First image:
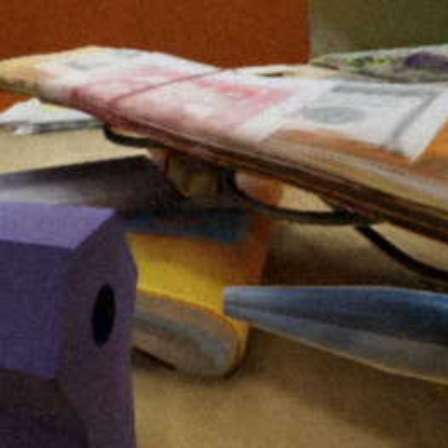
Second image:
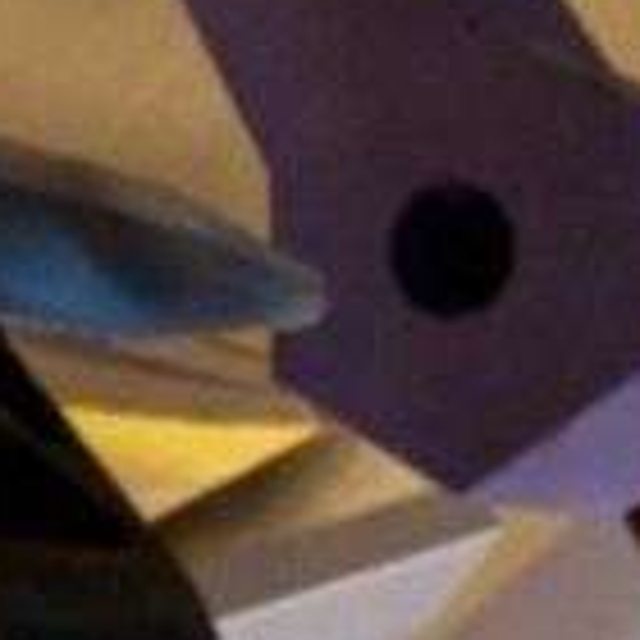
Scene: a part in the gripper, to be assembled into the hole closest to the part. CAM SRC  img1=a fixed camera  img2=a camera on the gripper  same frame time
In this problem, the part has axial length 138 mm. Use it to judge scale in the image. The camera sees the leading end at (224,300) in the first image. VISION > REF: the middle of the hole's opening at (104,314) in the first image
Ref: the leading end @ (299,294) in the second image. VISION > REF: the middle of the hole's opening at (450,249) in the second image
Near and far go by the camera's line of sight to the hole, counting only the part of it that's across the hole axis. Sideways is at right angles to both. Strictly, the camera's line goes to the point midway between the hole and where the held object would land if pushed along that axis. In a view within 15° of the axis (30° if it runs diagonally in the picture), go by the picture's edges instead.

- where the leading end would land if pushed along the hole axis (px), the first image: (110,283)
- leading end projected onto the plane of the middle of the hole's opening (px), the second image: (436,321)
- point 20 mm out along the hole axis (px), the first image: (241,340)

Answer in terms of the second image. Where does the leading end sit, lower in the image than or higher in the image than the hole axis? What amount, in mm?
lower, 4.8 mm

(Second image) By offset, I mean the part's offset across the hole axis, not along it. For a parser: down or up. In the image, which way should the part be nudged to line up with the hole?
up
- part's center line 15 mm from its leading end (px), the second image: (161,266)
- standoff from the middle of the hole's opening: 17.4 mm
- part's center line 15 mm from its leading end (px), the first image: (345,319)
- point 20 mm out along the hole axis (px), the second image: (292,212)

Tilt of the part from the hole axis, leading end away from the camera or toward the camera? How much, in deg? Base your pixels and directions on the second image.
toward, 1°
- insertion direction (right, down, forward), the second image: [0.63, 0.22, 0.74]

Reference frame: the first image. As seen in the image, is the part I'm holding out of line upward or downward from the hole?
upward

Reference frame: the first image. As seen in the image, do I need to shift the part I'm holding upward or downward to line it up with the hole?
downward
